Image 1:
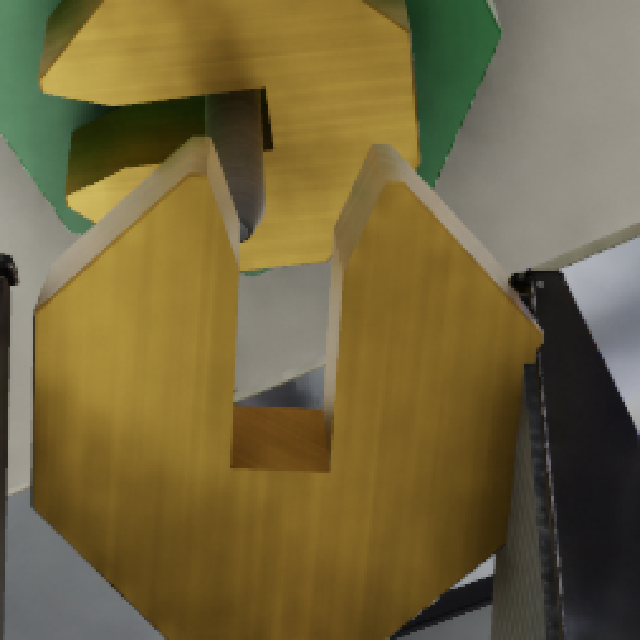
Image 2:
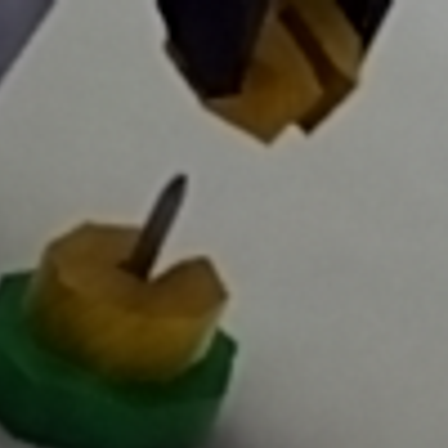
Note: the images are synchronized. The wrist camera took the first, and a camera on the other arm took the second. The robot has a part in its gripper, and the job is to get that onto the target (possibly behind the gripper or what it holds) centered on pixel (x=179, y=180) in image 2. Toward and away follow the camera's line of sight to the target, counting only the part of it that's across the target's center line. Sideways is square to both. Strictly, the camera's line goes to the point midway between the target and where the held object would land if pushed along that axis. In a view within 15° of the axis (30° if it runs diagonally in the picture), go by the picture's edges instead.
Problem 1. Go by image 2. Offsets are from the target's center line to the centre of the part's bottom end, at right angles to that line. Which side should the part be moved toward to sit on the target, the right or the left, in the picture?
left
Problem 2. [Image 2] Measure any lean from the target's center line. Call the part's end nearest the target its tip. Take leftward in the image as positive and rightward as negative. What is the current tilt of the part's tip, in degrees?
18°
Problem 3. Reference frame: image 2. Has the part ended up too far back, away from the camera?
No
